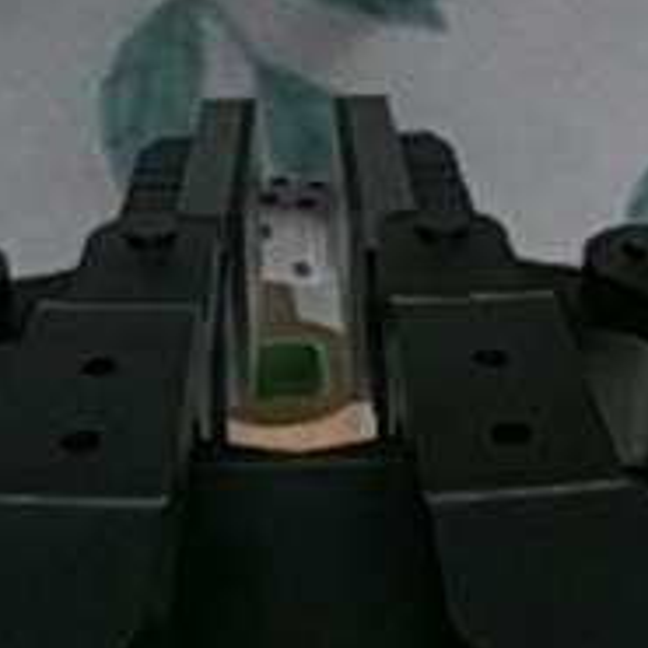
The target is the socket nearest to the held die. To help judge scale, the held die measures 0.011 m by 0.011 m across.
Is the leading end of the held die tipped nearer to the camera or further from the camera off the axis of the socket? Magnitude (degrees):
nearer, 2°

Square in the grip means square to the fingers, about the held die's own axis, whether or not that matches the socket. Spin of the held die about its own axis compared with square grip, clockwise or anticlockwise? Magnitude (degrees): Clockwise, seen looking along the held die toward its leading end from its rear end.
clockwise, 16°

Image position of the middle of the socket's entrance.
(277, 369)

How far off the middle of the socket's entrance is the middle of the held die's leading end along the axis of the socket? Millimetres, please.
15.3 mm

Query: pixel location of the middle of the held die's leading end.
(295, 266)

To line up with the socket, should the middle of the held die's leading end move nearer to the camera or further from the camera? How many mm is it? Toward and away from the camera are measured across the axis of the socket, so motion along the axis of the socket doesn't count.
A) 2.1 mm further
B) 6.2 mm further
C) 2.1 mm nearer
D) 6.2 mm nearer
C

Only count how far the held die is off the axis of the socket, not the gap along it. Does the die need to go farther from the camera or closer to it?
Closer to the camera, by 2.1 mm.

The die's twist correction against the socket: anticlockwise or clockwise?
The twist correction is anticlockwise.

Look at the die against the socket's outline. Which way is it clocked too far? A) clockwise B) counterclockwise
A

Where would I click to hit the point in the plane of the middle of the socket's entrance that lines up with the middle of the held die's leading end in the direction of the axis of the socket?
(298, 359)

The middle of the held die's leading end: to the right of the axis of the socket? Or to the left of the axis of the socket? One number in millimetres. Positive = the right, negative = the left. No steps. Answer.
2.7

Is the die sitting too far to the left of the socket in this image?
No

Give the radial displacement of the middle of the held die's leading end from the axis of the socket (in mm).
3.5 mm
